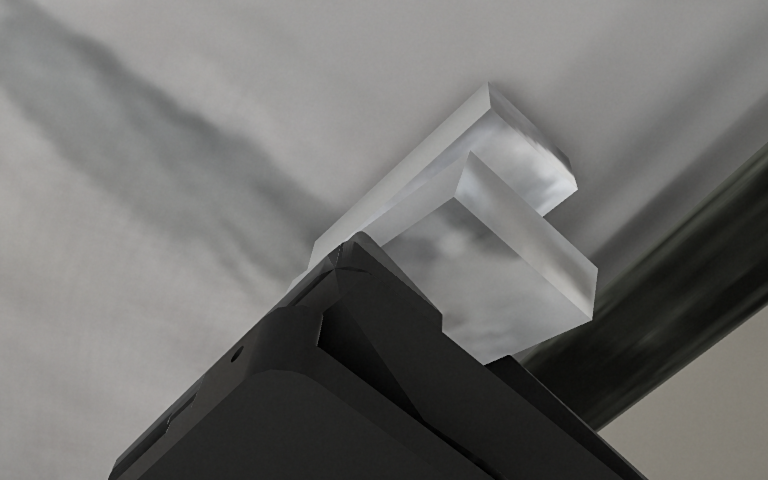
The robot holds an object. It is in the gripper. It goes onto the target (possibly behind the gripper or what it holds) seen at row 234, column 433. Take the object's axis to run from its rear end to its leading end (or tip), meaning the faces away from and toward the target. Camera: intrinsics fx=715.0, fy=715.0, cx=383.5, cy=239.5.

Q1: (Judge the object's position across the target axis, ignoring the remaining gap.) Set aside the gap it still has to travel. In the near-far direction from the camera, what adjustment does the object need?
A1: Move it nearer the camera.
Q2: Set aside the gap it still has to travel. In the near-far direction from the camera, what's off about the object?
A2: It's too far from the camera.
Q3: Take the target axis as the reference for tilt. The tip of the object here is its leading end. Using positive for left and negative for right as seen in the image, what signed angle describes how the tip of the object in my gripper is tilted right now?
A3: -12°
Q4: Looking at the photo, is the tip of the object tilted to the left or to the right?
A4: To the right.
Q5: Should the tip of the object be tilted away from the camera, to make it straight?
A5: Yes
